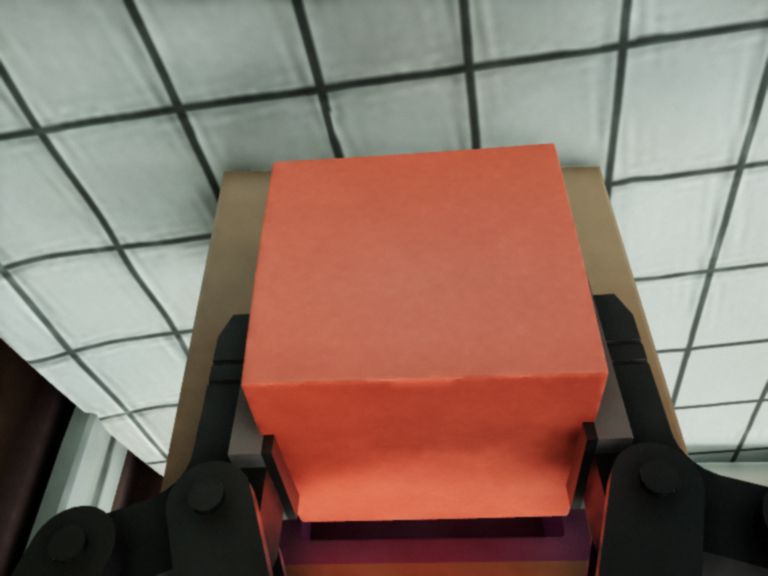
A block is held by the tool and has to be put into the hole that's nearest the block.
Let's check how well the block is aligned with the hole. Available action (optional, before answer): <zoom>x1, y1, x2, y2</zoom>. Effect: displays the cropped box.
<zoom>160, 106, 630, 576</zoom>
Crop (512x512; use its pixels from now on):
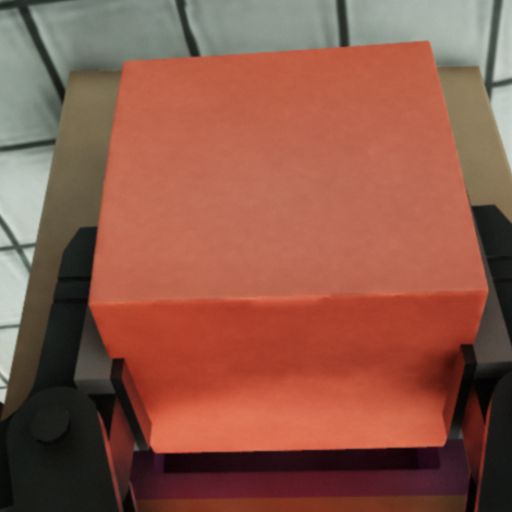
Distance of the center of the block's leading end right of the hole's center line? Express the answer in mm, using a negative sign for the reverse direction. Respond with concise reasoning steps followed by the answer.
Leading end at (291, 331), hole at (291, 348)
Gap along the axis ≈ 5.8 mm
Pushed straight in, it lands at (290, 346)
Its miss has a component of 0.7 px left
Scale that way ≈ 5.1 px/mm
Offset = 0.7 / 5.1 = 0.1 mm
=> -0.1
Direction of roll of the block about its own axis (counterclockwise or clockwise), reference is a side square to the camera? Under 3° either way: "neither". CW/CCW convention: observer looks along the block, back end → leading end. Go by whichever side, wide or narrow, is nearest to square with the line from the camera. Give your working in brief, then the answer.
Across its leading end, its midline runs from (161, 336) to (424, 325)
Square to the camera, that would run from (161, 340) to (424, 322)
So it's rolled about 2° clockwise
=> neither
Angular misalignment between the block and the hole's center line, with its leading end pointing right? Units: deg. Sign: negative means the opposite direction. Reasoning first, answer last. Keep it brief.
Leading end at (291, 331)
50 mm back along its center line: (278, 153)
If it were straight, that would be at (306, 151)
The difference has a component of 28.2 px left
At about 7.03 px/mm, that's 28.2 / 7.03 = 4.0 mm
Its back end leans asin(4.0 / 50) = 5° that way, so its leading end points right
=> +5
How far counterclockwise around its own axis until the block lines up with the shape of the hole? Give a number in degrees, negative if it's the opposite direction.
+1
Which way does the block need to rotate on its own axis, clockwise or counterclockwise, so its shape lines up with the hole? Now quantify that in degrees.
Counterclockwise, 1°
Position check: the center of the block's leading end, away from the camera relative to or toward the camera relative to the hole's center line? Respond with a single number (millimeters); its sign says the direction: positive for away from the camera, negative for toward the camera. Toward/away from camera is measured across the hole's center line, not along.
+0.6
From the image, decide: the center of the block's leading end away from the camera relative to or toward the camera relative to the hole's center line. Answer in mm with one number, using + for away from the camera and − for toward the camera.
+0.6
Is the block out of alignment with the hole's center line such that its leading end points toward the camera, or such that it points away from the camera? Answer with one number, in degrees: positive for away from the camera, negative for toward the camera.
+1
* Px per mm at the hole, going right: 5.1
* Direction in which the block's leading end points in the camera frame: [0.09, 0.64, 0.77]
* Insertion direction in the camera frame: [0.00, 0.64, 0.77]
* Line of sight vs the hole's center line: 29°
